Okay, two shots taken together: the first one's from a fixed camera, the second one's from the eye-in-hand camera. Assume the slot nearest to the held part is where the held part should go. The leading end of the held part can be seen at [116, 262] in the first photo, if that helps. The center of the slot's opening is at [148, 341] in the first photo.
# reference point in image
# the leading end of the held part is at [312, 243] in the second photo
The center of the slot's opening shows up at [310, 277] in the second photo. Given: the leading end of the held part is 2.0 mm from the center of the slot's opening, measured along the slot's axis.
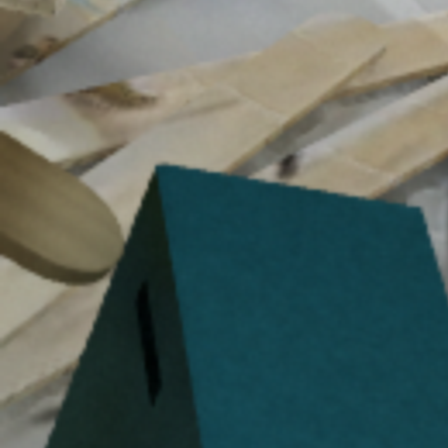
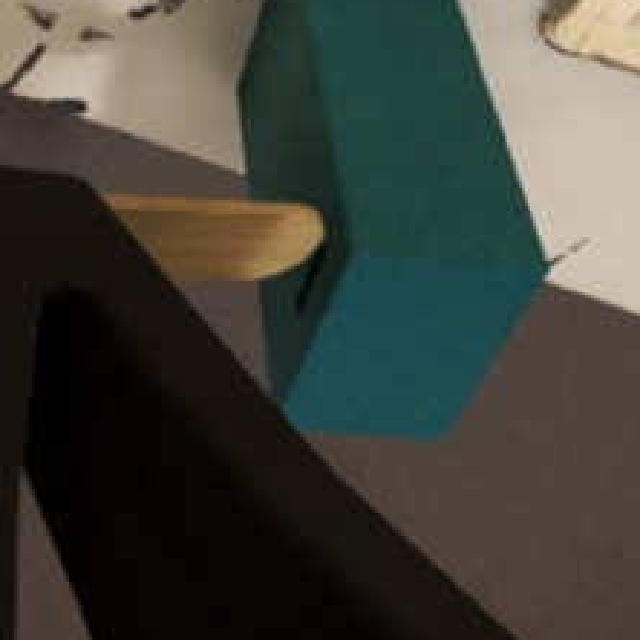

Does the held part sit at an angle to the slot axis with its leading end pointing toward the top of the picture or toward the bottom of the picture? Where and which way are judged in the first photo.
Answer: down

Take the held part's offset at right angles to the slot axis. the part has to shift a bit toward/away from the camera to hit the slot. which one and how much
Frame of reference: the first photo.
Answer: toward, 5.5 mm

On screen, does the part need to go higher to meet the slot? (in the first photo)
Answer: No

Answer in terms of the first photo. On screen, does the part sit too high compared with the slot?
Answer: Yes

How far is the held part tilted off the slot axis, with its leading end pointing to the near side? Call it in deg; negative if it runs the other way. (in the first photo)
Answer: 4.5

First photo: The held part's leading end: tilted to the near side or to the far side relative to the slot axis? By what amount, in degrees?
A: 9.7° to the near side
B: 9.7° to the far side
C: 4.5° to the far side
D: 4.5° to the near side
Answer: D
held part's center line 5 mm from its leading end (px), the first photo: [58, 226]
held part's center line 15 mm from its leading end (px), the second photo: [203, 240]
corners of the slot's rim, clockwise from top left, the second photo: [323, 234], [326, 254], [298, 318], [296, 298]
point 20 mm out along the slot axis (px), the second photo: [141, 263]
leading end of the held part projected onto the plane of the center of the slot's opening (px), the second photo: [329, 244]
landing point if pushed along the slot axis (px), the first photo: [142, 266]

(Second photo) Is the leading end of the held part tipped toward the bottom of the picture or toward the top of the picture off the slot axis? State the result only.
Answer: up

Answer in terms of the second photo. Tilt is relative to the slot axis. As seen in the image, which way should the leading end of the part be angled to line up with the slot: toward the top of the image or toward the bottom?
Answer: bottom

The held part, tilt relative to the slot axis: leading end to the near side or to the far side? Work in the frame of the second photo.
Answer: far side

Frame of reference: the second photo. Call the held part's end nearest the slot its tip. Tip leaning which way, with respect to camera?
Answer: Away from the camera.
